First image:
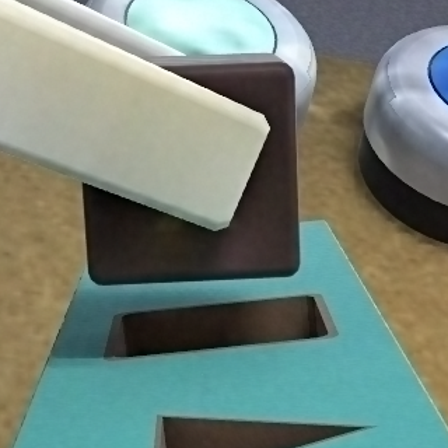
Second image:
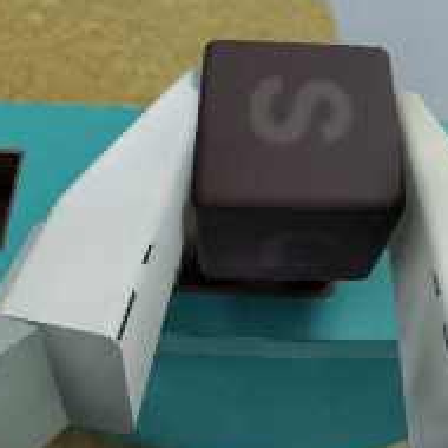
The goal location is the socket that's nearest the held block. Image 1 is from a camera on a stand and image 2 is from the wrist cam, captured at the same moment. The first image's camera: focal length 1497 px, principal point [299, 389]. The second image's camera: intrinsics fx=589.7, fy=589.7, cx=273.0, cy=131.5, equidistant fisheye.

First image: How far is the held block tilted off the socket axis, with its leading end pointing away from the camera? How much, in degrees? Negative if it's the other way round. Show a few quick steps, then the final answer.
If it were straight, the held block would be seen about 80° from end-on
It's seen about 79° from end-on
Its back end leans 80 - 79 = 1° nearer to the camera, so its leading end points further from the camera
Answer: 1
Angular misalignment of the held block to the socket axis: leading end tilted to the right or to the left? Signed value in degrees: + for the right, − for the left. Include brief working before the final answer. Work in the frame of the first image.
Leading end at [194, 264]
30 mm back along its center line: [184, 71]
If it were straight, that would be at [172, 72]
The difference has a component of 11.6 px to the right
At about 6.53 px/mm, that's 11.6 / 6.53 = 1.8 mm
Its back end leans asin(1.8 / 30) = 3° that way, so its leading end points to the left
Answer: -3
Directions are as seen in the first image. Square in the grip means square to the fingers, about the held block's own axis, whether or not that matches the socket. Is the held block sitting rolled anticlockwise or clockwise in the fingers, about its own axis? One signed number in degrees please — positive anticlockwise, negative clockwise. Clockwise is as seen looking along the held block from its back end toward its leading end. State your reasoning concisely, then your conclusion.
Across its leading end, its midline runs from [94, 269] to [292, 260]
Square in the fingers, that would run from [95, 267] to [292, 261]
So it's rolled about 5° anticlockwise
Answer: 5
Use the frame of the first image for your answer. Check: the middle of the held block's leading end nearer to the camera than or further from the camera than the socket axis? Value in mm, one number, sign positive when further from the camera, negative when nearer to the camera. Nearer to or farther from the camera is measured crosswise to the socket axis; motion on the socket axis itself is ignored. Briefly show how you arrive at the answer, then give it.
The first image: leading end at [194, 264], socket at [219, 324]
The second image: leading end at [286, 207], socket at [250, 214]
Let g be the gap along the axis, d the offset away from the first image's camera, and s the offset to the right in the first image
s ≈ -3.1 mm
In the first image it looks 9.9 mm out along the axis: 0.98 g + 0.21 d = 9.9
In the second image it looks 6.9 mm across the axis (right is positive): -1.0 d + 0.03 s = 6.9
Solving: g = 11.6 mm, d = -7.0 mm
Answer: -7.0
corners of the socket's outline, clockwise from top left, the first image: [122, 314], [313, 294], [329, 336], [112, 358]
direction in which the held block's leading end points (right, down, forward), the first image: [0.03, 0.96, 0.27]
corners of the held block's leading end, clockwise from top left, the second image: [211, 137], [359, 143], [369, 283], [201, 279]
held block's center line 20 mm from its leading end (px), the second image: [294, 154]
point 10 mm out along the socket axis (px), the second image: [251, 195]
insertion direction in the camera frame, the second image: [-0.04, 0.51, 0.86]
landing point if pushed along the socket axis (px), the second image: [283, 228]
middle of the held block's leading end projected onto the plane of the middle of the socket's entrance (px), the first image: [201, 335]
